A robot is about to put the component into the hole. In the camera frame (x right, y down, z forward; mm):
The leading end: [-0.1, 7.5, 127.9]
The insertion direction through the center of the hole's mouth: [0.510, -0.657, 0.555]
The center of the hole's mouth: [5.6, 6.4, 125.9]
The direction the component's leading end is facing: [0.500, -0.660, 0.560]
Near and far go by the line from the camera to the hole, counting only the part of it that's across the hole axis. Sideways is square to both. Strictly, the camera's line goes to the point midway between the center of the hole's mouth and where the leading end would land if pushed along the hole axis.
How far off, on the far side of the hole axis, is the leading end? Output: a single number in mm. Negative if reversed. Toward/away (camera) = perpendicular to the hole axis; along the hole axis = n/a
+3.9
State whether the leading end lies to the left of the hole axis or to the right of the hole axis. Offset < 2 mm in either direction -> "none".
Left
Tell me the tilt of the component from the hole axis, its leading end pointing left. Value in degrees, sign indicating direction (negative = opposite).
+0.6
